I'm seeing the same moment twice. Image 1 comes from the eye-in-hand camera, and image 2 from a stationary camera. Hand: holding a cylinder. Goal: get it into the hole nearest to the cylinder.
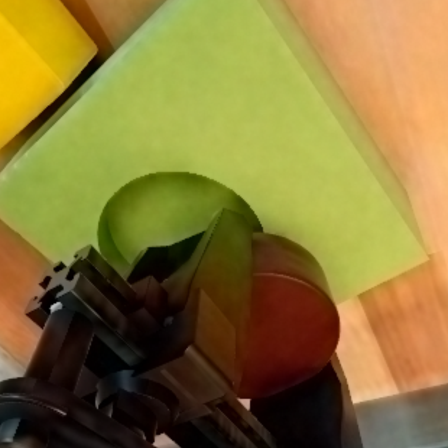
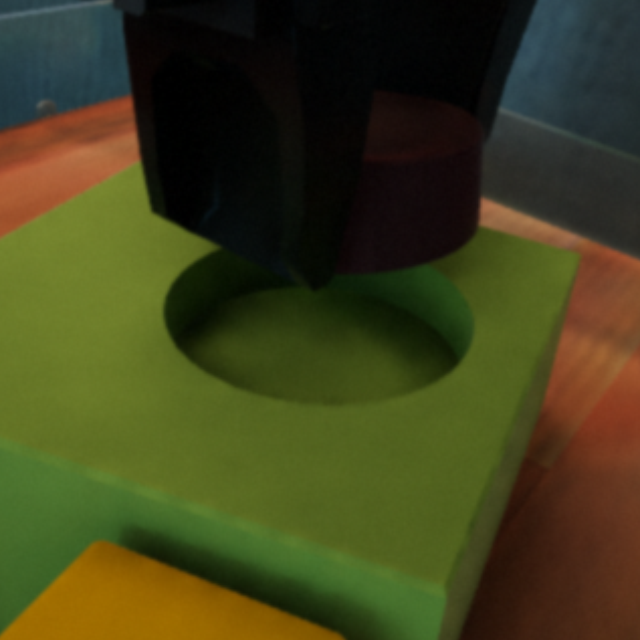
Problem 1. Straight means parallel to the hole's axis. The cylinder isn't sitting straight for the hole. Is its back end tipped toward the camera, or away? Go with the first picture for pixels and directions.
Toward
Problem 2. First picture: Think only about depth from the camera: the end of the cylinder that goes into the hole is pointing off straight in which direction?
Away from the camera
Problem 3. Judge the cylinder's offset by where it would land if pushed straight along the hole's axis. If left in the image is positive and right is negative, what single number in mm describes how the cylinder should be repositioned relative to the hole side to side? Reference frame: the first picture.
+18 mm
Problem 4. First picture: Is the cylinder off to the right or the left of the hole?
It's off to the right.
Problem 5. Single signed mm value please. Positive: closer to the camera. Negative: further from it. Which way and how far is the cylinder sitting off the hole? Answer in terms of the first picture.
-10
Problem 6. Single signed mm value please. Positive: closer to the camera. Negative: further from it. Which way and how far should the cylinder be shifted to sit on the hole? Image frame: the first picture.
10
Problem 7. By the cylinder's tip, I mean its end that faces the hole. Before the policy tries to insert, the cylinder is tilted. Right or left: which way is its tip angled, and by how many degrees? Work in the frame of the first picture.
Left, 8 degrees
